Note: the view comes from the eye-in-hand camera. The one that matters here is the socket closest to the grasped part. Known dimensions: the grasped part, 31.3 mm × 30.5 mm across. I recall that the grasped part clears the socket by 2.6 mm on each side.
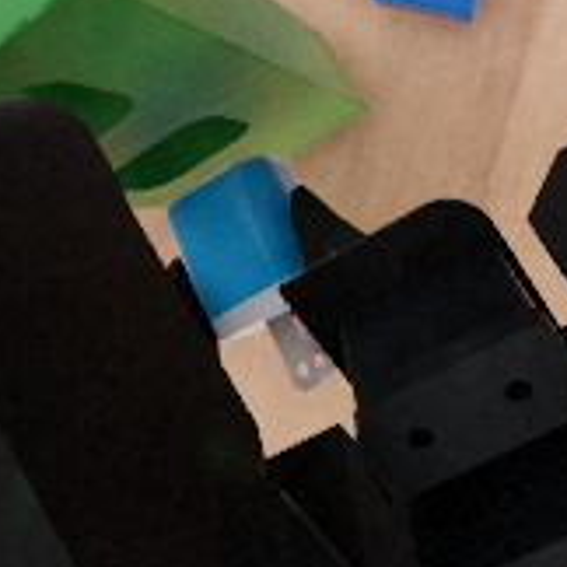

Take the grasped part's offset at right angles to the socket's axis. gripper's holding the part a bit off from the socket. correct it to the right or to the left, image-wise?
to the left

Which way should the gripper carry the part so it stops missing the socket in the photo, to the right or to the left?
It should carry it to the left.

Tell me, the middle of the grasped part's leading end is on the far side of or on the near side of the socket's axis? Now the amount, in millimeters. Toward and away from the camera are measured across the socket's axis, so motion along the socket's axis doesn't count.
Hard to tell from this view: somewhere between 1.0 mm to the near side and 13.0 mm to the far side. I'd look again from closer, or from another side.

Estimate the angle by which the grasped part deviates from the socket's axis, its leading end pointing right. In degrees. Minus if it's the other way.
1

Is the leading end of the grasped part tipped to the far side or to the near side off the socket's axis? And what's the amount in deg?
Far side, 2 degrees

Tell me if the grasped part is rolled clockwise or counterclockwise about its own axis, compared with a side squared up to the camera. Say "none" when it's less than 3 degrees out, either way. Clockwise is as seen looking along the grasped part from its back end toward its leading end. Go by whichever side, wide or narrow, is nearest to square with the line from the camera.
Counterclockwise

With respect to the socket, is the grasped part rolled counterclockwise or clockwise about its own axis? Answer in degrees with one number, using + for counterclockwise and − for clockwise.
-2

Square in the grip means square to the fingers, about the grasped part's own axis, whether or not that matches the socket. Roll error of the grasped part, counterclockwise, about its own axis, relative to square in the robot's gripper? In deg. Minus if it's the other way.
2
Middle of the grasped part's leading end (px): (224, 181)
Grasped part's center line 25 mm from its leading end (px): (268, 273)

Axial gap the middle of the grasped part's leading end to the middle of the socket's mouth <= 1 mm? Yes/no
No
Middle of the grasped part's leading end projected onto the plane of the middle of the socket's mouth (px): (206, 145)
